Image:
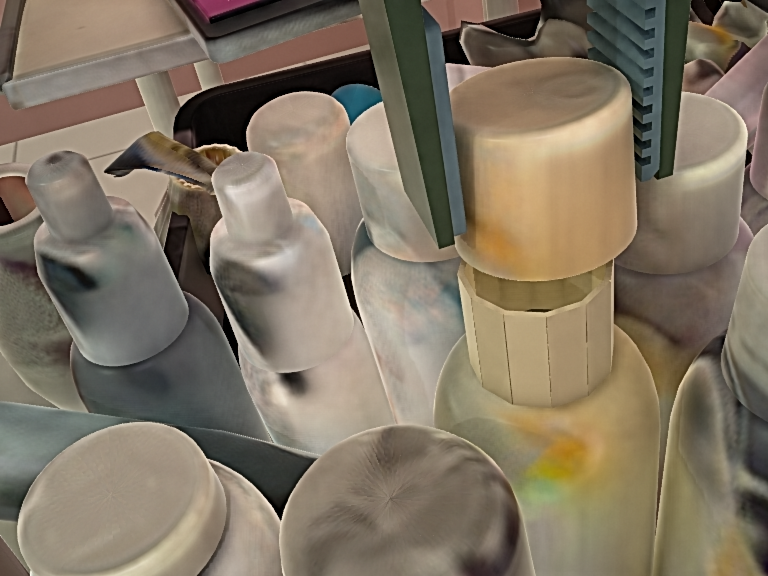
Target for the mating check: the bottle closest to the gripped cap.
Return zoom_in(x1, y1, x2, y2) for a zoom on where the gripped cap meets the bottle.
zoom_in(400, 40, 730, 370)
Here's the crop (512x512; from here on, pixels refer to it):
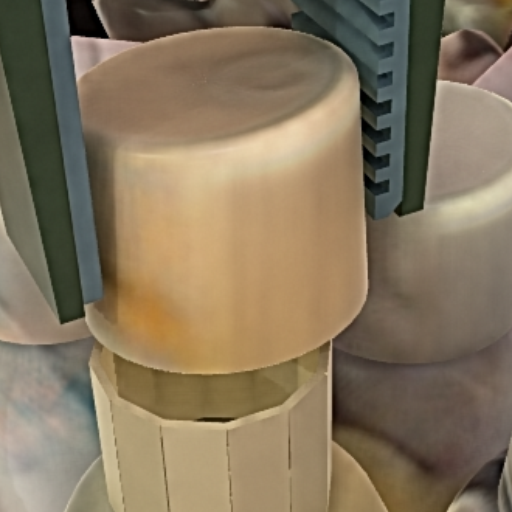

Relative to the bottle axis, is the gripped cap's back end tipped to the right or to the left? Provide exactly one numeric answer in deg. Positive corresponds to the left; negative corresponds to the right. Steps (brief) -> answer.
Leading end at (223, 295)
30 mm back along its center line: (202, 100)
If it were straight, that would be at (212, 112)
The difference has a component of 9.4 px to the left
At about 7.87 px/mm, that's 9.4 / 7.87 = 1.2 mm
Its back end leans asin(1.2 / 30) = 2° that way, so its leading end points to the right
=> 2

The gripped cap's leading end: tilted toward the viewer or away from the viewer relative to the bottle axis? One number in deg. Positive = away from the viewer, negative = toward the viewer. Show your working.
If it were straight, the gripped cap would be seen about 51° from end-on
It's seen about 58° from end-on
Its back end leans 58 - 51 = 7° away from the viewer, so its leading end points toward the viewer
=> -7

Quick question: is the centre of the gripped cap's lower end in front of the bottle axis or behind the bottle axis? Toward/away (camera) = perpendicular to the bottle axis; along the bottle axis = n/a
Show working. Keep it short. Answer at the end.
Leading end at (223, 295), bottle at (209, 347)
Gap along the axis ≈ 4.3 mm
Pushed straight on, it lands at (224, 318)
Its miss has a component of 27.0 px away from the viewer
Scale that way ≈ 4.53 px/mm
Offset = 27.0 / 4.53 = 6.0 mm
=> Behind

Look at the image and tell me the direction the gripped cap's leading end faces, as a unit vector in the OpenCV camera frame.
[0.19, 0.81, 0.56]

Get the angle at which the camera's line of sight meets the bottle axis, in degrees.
49

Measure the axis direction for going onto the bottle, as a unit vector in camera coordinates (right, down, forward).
[0.16, 0.74, 0.65]
